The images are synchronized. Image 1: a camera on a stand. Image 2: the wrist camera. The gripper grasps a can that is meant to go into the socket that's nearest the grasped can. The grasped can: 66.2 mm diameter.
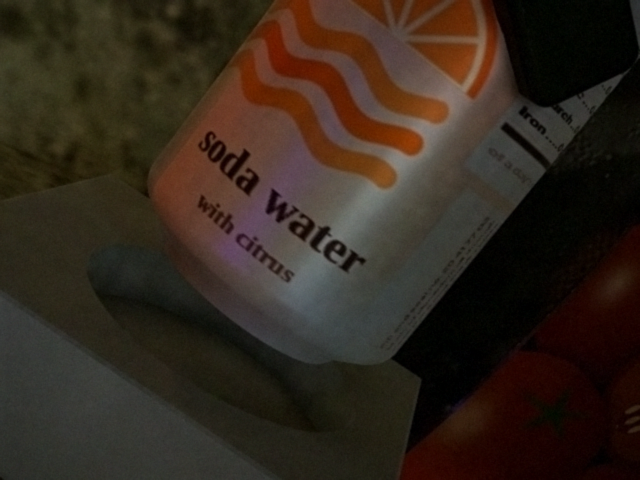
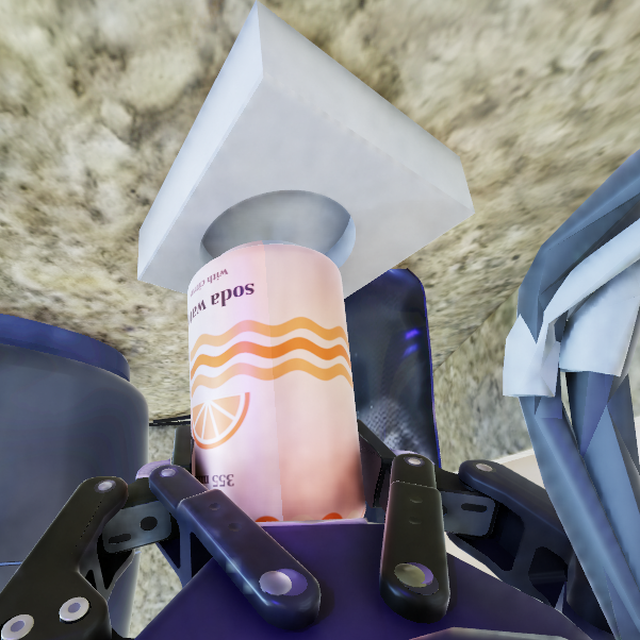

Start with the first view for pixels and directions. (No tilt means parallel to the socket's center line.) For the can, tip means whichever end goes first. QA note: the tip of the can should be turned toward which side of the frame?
Right
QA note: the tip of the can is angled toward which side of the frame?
Left
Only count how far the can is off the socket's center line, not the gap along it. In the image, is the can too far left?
Yes
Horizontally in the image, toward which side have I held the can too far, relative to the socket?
The left.
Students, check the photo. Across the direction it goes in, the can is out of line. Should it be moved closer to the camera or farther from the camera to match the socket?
Farther
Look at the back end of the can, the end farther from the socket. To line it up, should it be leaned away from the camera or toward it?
Toward it
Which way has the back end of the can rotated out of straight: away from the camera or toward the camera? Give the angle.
Away from the camera, 4°
